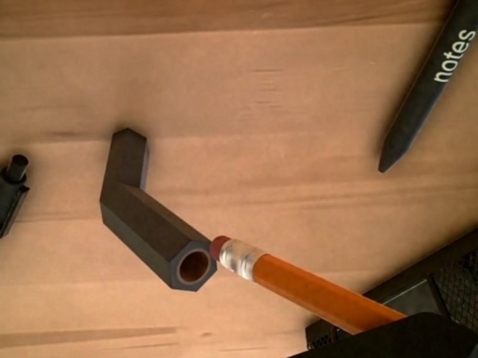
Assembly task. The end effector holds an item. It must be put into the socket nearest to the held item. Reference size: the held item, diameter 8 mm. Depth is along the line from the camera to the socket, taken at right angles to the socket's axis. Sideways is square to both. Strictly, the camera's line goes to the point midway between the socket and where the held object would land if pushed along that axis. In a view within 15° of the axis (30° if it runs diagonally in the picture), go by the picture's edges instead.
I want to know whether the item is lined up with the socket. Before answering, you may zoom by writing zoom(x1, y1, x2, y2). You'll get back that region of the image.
zoom(130, 140, 320, 330)
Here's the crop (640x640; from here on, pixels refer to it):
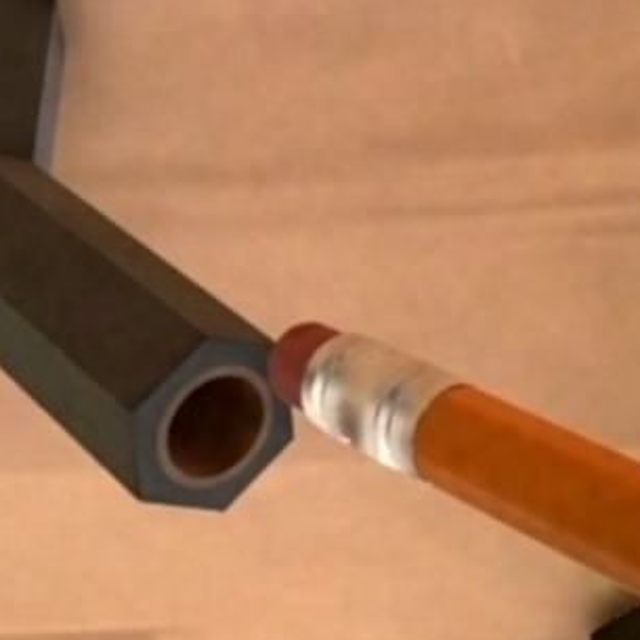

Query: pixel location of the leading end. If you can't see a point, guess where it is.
[298, 360]

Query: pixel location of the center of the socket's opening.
[216, 427]

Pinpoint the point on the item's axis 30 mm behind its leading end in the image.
[569, 492]

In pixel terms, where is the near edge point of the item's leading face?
[272, 338]

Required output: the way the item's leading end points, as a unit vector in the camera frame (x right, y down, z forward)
[-0.62, -0.20, 0.76]

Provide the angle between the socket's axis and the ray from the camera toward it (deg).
42°

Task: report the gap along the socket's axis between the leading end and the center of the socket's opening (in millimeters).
6.9 mm

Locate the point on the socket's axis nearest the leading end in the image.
[261, 465]

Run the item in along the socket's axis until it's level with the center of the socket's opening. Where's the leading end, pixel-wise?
[251, 325]

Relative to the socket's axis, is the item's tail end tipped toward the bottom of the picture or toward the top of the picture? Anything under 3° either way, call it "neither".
Up

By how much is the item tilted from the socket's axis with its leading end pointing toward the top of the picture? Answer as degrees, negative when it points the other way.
-7
